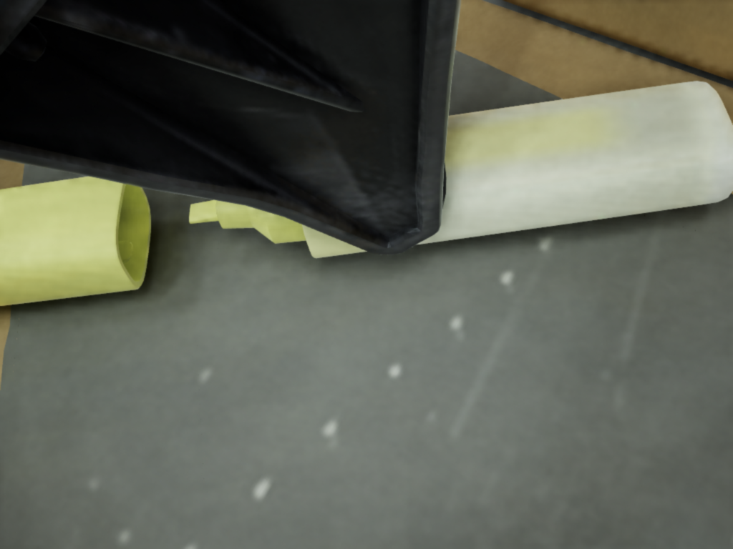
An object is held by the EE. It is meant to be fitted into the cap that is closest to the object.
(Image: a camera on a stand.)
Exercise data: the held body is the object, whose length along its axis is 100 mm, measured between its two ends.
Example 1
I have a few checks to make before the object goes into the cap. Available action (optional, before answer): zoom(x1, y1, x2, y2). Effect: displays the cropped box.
zoom(60, 140, 260, 340)
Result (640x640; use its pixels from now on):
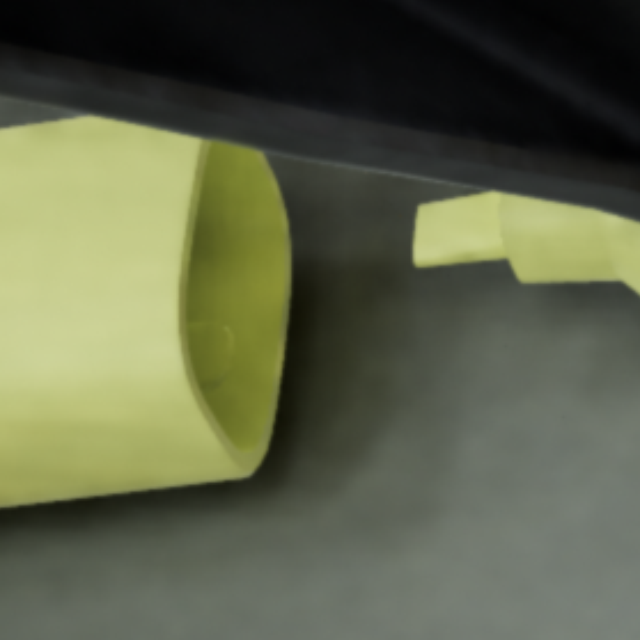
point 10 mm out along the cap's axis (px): (397, 263)
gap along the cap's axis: 11.8 mm
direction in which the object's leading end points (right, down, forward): [-0.99, 0.13, 0.10]
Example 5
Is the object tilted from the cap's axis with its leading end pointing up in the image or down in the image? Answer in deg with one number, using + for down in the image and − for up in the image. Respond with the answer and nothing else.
0
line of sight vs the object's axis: 73°
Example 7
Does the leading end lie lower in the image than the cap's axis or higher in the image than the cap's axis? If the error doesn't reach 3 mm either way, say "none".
none
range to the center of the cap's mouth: 16.5 cm
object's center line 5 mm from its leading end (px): (498, 224)
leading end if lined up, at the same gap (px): (426, 259)
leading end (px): (418, 236)
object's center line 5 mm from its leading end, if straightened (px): (499, 225)
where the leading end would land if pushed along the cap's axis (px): (229, 261)
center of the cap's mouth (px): (238, 284)
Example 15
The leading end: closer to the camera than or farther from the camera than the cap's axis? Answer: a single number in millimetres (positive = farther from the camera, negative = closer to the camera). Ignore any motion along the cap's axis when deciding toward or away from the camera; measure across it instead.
-0.9
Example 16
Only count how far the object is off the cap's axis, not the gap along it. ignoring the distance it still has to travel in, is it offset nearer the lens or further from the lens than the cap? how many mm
nearer the lens, 0.9 mm
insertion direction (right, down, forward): [-0.99, 0.13, 0.08]
